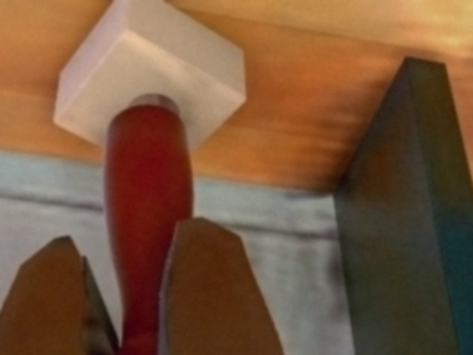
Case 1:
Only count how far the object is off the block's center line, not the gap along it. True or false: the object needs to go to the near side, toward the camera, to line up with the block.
True
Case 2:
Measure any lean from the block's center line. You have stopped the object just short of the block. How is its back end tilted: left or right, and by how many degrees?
Right, 3°
